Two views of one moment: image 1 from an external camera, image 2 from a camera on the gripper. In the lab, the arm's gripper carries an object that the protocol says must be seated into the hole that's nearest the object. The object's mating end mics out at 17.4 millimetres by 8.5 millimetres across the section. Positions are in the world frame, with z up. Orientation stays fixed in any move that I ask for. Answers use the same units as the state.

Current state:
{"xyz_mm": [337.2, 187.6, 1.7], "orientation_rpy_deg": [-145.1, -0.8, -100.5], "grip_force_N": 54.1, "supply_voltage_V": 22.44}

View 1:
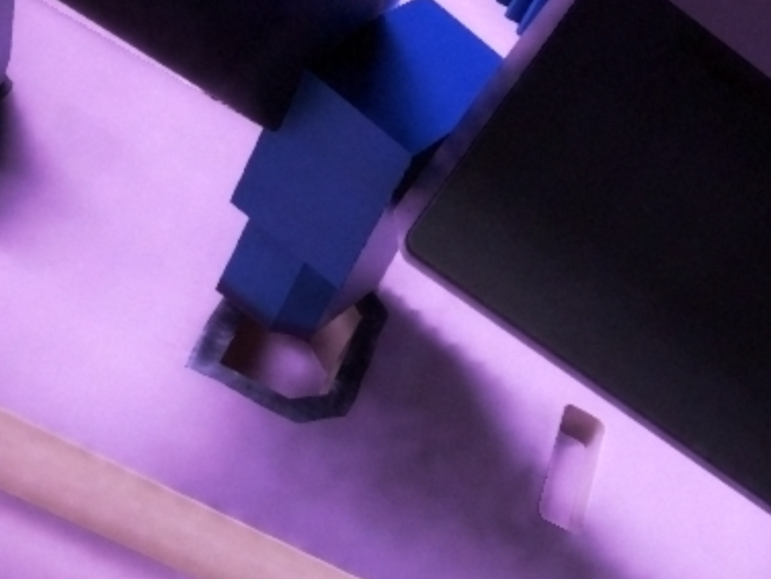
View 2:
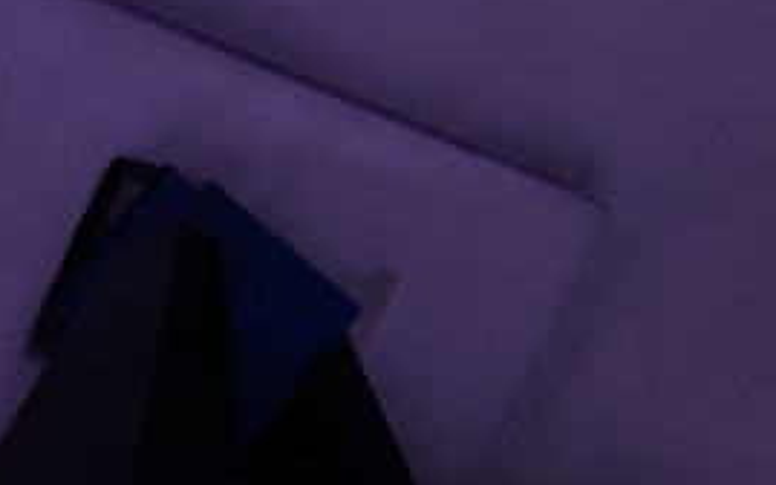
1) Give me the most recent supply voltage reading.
22.44 V
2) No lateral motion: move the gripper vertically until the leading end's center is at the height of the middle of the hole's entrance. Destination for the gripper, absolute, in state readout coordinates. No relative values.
[337.2, 187.6, -0.9]
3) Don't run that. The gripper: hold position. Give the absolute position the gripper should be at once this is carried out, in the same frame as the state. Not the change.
[337.2, 187.6, 1.7]
